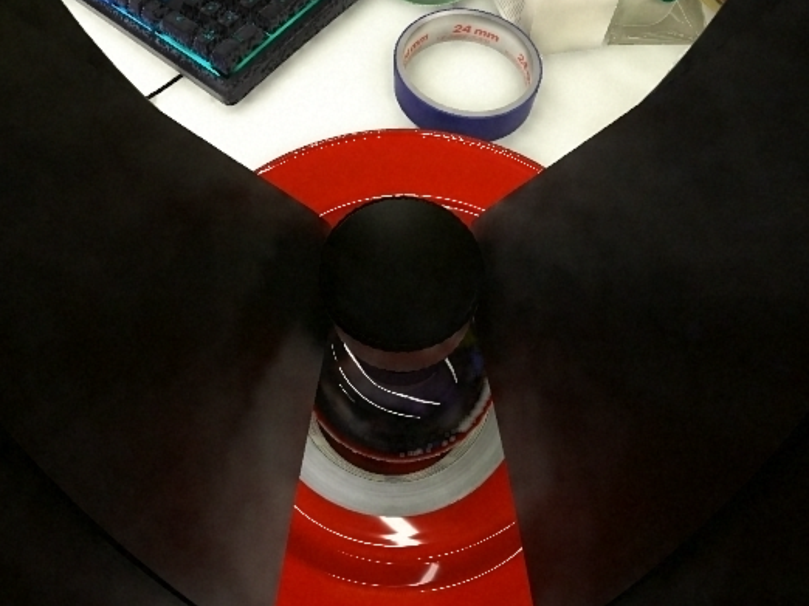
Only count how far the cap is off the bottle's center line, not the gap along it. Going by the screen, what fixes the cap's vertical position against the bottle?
Bring it lower
